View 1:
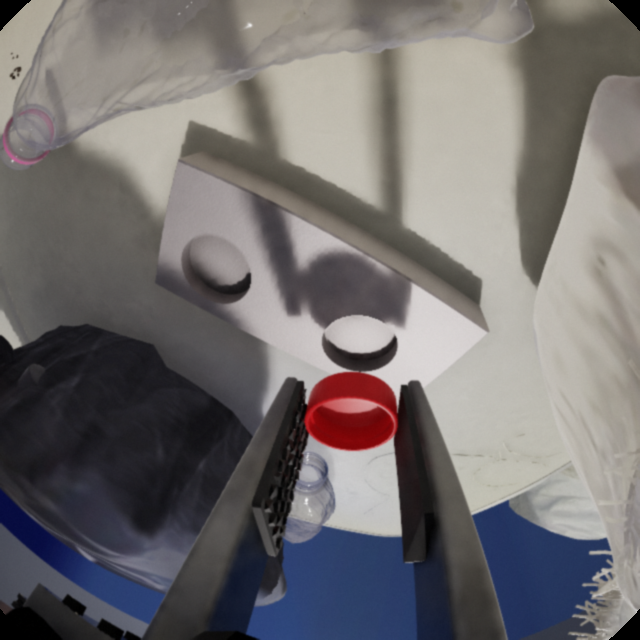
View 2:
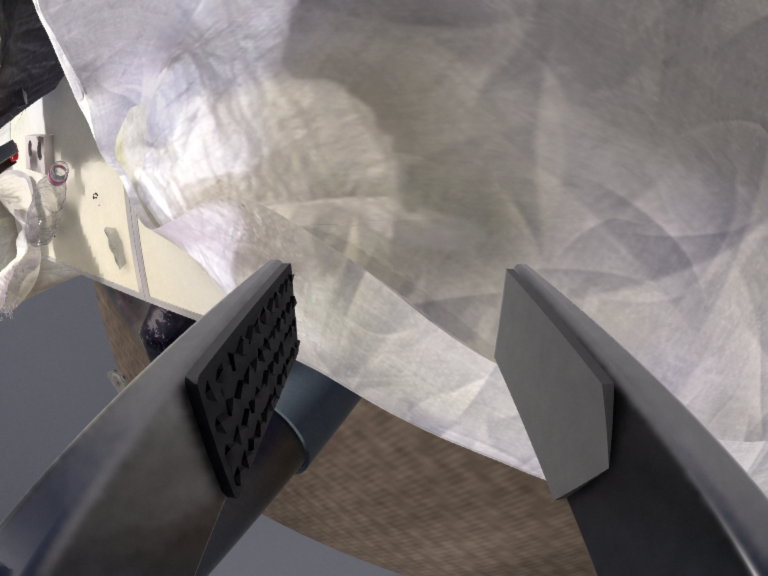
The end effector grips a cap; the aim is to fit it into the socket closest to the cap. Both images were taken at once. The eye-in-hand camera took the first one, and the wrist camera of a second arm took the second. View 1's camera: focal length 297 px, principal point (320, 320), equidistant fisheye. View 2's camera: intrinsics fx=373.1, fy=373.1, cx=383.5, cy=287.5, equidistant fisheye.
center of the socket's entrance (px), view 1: (359, 345)
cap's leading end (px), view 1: (352, 401)
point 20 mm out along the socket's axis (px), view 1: (354, 383)
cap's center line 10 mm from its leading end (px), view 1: (351, 424)
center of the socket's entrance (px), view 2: (30, 149)
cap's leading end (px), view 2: (16, 151)
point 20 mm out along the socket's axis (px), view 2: (20, 151)
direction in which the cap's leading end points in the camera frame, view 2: [0.41, -0.42, 0.81]
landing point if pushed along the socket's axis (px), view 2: (30, 148)
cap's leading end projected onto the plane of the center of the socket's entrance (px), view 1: (359, 349)

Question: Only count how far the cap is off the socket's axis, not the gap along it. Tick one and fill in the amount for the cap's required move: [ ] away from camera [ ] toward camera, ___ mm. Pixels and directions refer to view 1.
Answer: Toward camera, 2.1 mm

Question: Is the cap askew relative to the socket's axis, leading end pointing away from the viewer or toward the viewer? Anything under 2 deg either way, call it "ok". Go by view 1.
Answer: away
